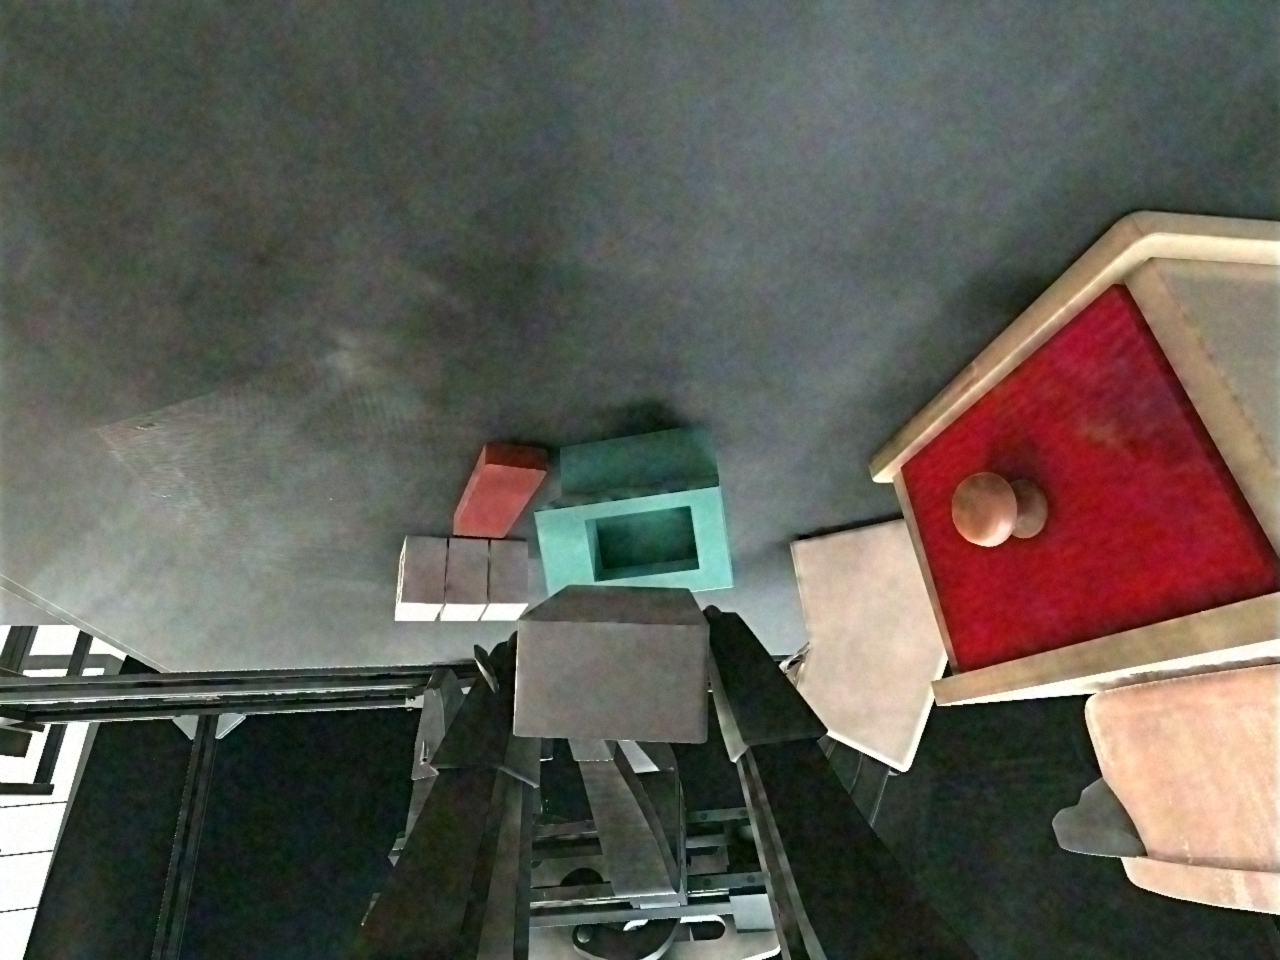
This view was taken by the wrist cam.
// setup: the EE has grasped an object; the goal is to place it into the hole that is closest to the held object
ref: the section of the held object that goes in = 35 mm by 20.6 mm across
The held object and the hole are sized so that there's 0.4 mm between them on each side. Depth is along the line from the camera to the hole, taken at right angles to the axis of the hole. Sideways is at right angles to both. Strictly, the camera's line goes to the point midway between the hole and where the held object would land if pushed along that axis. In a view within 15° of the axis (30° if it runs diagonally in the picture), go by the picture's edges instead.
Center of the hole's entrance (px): (641, 544)
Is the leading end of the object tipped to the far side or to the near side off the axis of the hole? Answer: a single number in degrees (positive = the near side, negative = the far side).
-11.8
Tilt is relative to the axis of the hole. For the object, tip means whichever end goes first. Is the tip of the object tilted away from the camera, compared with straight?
Yes
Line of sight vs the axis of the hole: 13.7°
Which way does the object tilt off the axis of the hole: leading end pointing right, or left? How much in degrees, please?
Left, 0.4°
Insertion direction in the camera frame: [0.12, -0.11, 0.99]
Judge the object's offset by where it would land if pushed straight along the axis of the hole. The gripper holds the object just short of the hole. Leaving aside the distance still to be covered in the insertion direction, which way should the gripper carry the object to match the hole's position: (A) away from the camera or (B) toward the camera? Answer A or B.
B
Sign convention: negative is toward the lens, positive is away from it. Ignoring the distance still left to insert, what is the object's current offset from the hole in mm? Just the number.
15.6
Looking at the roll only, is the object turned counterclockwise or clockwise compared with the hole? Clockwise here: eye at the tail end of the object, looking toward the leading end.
Clockwise
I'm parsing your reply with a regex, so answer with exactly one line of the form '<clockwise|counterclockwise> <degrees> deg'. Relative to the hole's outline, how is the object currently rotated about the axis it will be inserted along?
clockwise 9.8 deg
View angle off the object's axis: 9.0°
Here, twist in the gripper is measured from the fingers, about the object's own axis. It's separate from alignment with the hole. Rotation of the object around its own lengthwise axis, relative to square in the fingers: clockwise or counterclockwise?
Clockwise
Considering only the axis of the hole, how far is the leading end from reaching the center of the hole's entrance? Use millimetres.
Unclear when looking along the axis: about 20 to 42 mm. A look from the side would help.
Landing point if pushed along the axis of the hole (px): (639, 593)
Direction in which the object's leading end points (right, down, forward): [0.02, 0.08, 1.00]
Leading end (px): (627, 622)
